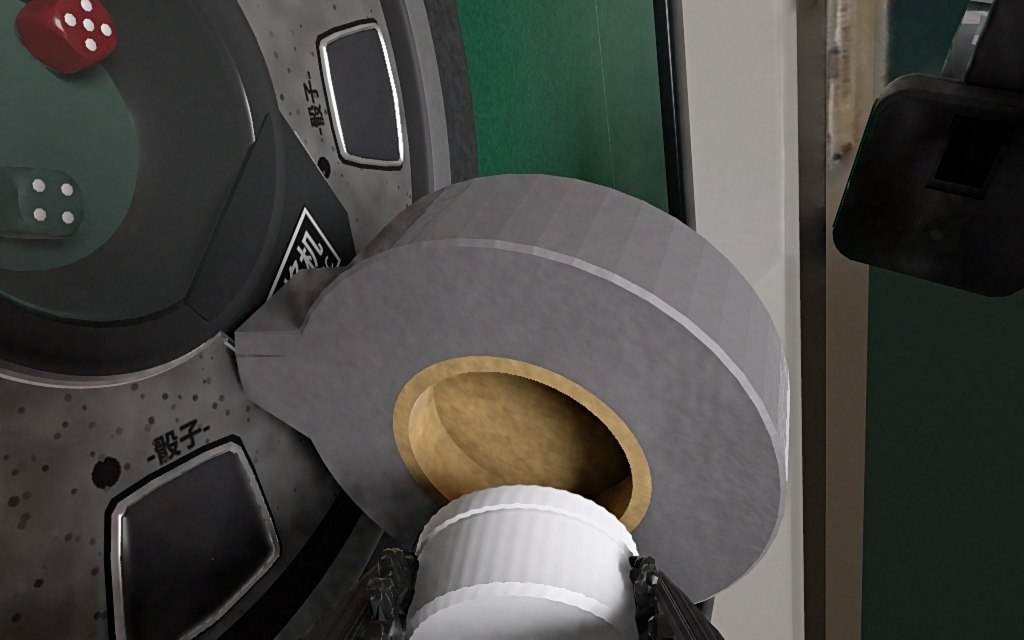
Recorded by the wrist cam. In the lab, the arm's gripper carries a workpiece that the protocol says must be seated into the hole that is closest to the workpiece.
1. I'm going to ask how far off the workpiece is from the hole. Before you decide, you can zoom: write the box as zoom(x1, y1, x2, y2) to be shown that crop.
zoom(310, 130, 820, 640)
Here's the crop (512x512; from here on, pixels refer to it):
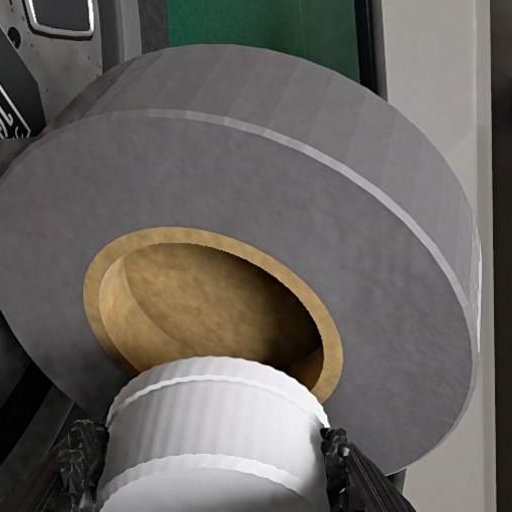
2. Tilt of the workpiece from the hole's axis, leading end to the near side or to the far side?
Far side
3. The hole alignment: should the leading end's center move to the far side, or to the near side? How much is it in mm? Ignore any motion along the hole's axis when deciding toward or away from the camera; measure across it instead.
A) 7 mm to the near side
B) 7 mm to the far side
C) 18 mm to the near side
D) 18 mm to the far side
A
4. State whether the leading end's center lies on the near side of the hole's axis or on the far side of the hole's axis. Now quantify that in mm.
Far side, 7 mm
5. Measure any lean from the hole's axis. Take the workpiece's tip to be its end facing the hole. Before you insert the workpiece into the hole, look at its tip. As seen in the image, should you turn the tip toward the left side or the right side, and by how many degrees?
The right side, 14 degrees
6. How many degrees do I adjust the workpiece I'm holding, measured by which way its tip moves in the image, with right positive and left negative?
14°
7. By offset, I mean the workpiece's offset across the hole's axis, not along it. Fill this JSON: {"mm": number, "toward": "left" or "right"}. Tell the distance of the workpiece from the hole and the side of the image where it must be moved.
{"mm": 7, "toward": "left"}
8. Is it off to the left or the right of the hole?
right
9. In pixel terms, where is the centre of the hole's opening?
[206, 334]
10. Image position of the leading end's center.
[218, 431]
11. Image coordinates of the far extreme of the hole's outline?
[183, 398]
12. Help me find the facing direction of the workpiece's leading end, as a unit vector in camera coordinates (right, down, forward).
[0.06, -0.56, 0.83]
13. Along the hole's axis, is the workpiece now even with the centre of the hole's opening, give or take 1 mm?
No
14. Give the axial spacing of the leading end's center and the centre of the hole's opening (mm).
9 mm
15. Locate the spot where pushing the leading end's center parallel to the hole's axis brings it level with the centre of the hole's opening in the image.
[236, 380]
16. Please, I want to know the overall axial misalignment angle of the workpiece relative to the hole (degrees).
15°
